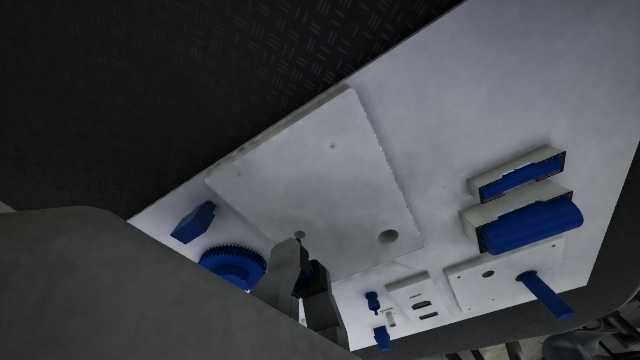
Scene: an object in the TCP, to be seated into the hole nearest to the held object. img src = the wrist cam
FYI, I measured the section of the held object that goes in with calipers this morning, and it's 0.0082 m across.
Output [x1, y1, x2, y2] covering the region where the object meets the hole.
[260, 170, 360, 270]
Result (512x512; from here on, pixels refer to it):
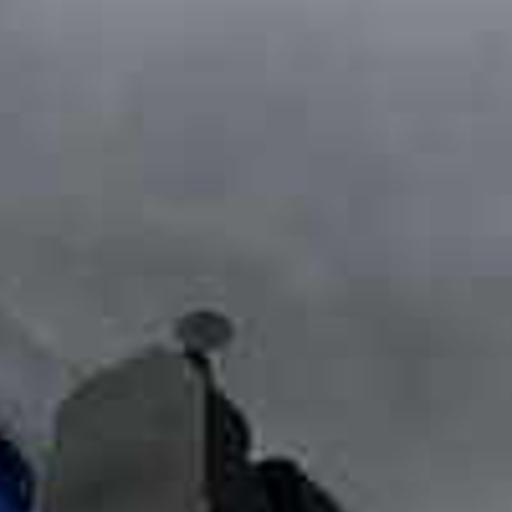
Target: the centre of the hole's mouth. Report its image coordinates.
(201, 332)
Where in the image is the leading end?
(179, 372)
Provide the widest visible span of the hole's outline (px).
59 px
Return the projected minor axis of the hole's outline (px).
40 px
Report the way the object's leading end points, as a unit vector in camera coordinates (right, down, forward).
[-0.27, -0.42, 0.86]
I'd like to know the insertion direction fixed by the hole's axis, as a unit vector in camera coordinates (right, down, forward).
[-0.06, -0.54, 0.84]
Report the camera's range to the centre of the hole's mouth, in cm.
16.0 cm
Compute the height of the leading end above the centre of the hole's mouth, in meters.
0.0123 m
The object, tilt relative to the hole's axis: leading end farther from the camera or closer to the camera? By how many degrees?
Unclear from this view: probably between 0.0° and 30.0° farther. I'd look again from closer, or from another side.
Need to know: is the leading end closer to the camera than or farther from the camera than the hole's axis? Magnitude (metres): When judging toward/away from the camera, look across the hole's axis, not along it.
closer, 0.0057 m
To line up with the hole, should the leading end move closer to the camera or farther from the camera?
farther
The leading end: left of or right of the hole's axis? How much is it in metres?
left, 0.0029 m
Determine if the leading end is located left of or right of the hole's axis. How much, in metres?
left, 0.0029 m
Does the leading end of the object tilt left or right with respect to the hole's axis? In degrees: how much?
Can't tell exactly from this view: probably between 37.0° left and 7.0° left. I'd look again from closer, or from another side.
